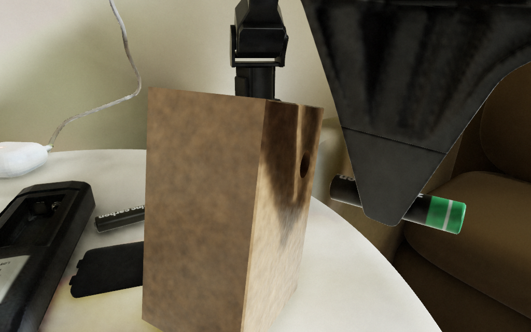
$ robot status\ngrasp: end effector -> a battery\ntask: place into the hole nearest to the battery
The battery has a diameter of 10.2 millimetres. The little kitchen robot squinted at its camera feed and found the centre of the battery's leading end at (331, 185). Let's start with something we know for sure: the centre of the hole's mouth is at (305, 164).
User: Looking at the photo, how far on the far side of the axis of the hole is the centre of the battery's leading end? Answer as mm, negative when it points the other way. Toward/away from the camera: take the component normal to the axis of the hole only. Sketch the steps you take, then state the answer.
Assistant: Leading end at (331, 185), hole at (305, 164)
Gap along the axis ≈ 10.6 mm
Pushed straight in, it lands at (306, 179)
Its miss has a component of 4.2 px to the far side
Scale that way ≈ 0.73 px/mm
Offset = 4.2 / 0.73 = 5.8 mm
So: +5.8
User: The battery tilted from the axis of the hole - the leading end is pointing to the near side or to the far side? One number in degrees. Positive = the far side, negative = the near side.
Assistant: +6
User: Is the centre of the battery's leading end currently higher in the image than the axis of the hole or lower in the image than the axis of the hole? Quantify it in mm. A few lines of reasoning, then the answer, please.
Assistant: Leading end at (331, 185), hole at (305, 164)
Gap along the axis ≈ 10.6 mm
Pushed straight in, it lands at (306, 179)
Its miss has a component of 15.1 px toward the bottom of the picture
Scale that way ≈ 2.48 px/mm
Offset = 15.1 / 2.48 = 6.1 mm
So: 6.1 mm lower
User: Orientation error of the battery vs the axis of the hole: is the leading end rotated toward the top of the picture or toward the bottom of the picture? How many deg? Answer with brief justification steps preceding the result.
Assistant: Leading end at (331, 185)
30 mm back along its center line: (413, 206)
If it were straight, that would be at (414, 204)
The difference has a component of 2.4 px toward the bottom of the picture
At about 2.86 px/mm, that's 2.4 / 2.86 = 0.8 mm
Its tail end leans asin(0.8 / 30) = 2° that way, so its leading end points toward the top of the picture
So: 2 degrees up
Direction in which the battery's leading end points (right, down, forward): [-0.83, -0.21, 0.52]
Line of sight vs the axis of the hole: 73 degrees
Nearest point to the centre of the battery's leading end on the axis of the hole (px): (331, 169)
